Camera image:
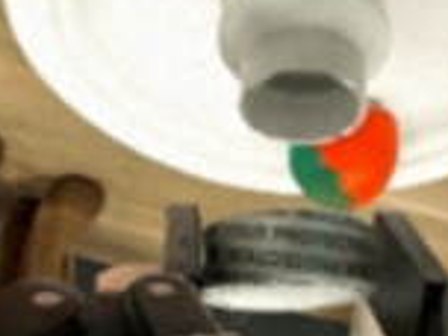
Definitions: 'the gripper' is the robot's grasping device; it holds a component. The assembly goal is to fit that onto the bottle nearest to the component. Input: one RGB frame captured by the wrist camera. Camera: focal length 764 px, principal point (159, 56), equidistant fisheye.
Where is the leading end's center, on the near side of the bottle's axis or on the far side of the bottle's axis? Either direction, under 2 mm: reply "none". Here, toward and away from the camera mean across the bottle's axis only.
none
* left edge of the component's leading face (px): (198, 233)
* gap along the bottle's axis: 33.8 mm
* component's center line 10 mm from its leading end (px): (286, 274)
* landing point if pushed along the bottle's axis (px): (291, 108)
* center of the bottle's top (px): (302, 109)
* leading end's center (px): (285, 231)

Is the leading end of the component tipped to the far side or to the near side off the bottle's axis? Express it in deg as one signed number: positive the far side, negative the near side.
-12

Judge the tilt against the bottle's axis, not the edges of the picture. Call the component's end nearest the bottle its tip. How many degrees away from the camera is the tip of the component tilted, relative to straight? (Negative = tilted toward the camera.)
-12°
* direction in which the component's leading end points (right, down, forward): [0.03, -0.89, 0.46]
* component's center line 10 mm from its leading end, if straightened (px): (283, 271)

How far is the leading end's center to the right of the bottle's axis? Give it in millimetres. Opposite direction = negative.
-2.8

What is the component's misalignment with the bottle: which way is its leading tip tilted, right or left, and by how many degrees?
Left, 4 degrees

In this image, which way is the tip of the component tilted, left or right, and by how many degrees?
Left, 4 degrees
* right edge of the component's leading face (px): (372, 227)
